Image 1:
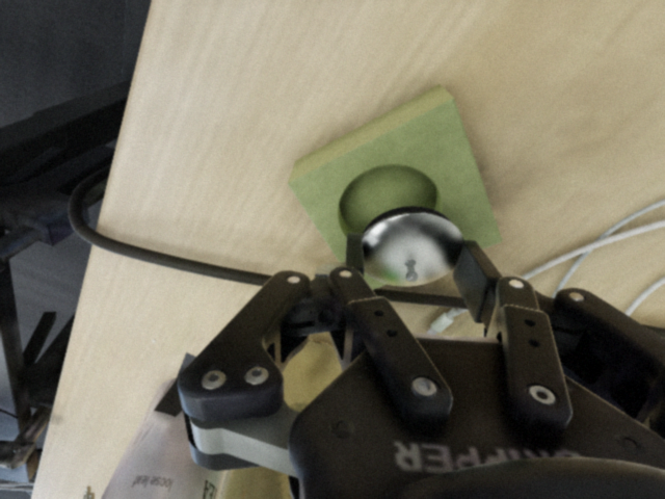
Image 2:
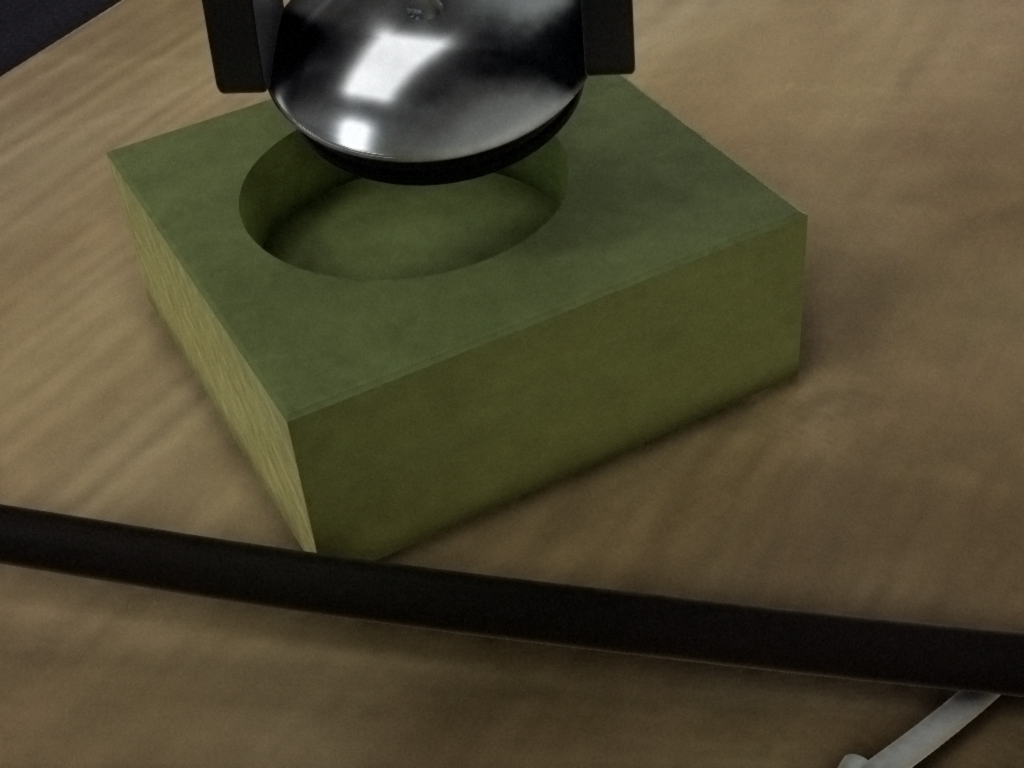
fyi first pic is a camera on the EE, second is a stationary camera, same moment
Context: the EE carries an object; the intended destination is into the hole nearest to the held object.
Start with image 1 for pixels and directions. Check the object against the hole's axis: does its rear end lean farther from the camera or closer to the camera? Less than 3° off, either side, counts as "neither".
Farther
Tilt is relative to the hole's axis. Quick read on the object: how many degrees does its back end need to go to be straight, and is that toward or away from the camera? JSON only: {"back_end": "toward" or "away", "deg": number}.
{"back_end": "toward", "deg": 11}
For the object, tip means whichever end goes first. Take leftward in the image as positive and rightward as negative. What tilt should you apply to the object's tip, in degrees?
3°
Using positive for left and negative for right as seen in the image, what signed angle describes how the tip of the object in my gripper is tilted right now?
-3°
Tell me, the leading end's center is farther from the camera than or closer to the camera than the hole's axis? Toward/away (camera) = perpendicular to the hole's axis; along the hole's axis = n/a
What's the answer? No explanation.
Farther
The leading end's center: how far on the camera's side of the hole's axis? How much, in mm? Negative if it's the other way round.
-6
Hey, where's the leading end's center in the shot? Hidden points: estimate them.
(407, 242)
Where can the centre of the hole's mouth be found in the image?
(389, 213)
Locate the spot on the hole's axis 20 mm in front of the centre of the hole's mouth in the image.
(392, 233)
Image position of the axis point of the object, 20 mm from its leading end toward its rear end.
(411, 273)
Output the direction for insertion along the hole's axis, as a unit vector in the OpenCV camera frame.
[0.05, -0.57, 0.82]
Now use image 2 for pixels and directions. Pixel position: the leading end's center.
(436, 80)
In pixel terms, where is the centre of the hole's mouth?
(404, 180)
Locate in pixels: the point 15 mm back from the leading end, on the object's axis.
(424, 2)
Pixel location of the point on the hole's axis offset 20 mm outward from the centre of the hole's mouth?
(389, 72)
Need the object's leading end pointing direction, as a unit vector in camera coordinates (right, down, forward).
[0.08, 0.61, 0.79]
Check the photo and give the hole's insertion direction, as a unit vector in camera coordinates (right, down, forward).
[0.08, 0.76, 0.64]
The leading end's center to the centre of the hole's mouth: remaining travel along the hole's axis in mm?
20 mm
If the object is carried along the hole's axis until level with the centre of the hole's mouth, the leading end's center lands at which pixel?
(449, 192)
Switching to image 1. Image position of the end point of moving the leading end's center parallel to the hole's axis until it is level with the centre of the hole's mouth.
(402, 221)
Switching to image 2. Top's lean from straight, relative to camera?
12° toward the camera.
